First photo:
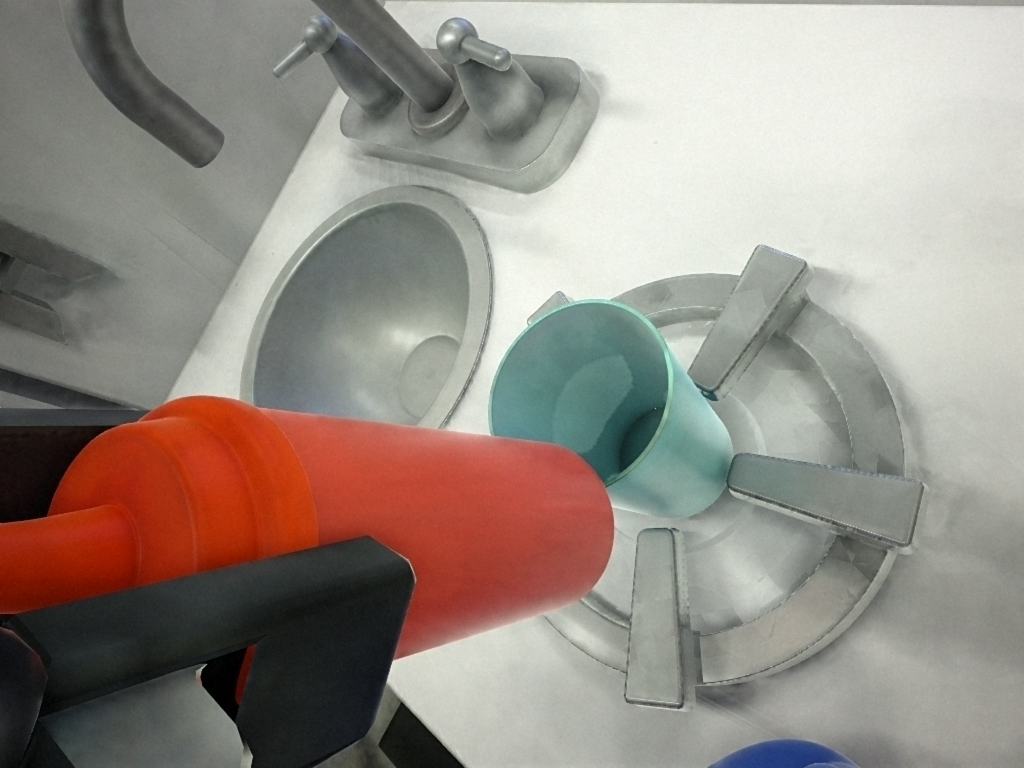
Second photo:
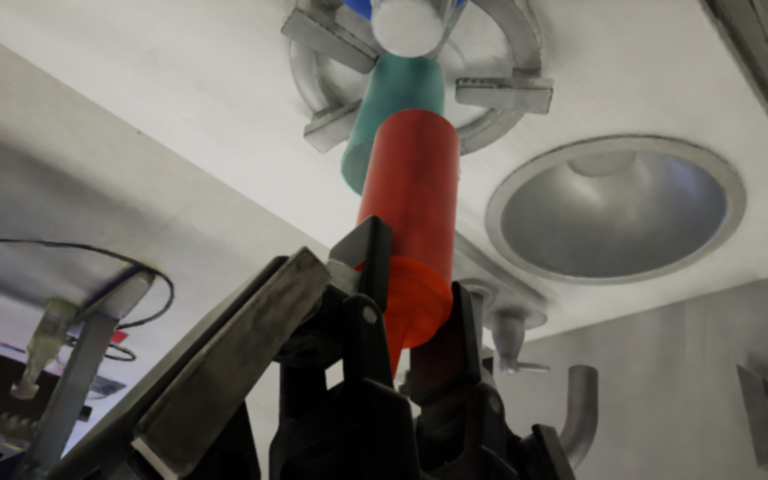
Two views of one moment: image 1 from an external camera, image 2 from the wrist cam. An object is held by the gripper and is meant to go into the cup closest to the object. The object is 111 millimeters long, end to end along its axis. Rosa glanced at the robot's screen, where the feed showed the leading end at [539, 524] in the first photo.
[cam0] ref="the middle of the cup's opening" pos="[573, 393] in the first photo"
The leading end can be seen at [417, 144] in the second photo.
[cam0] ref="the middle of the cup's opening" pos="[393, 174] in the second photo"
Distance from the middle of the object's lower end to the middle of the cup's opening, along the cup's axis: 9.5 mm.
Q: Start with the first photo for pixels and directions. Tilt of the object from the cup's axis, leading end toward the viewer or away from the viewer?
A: away

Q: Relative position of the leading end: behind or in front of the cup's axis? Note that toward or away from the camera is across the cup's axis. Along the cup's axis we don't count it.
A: in front

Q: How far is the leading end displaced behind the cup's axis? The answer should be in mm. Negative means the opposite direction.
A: -13

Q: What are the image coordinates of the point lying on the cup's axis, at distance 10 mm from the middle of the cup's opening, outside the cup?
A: [552, 379]

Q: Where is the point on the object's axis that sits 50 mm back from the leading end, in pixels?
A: [387, 537]

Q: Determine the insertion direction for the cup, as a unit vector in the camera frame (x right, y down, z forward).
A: [0.54, 0.32, 0.78]

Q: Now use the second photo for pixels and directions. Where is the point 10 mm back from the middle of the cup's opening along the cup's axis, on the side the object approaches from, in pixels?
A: [390, 191]

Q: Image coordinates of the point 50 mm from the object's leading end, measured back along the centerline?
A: [405, 227]

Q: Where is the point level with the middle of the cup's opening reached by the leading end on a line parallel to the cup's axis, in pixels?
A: [419, 128]

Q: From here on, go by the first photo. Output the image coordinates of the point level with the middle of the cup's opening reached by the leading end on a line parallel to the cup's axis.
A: [560, 531]

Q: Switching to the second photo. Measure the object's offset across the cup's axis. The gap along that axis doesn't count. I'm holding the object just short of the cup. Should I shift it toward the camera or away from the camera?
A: I should shift it away from the camera.

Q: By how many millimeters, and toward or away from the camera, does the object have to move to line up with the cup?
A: 31 mm away from the camera.
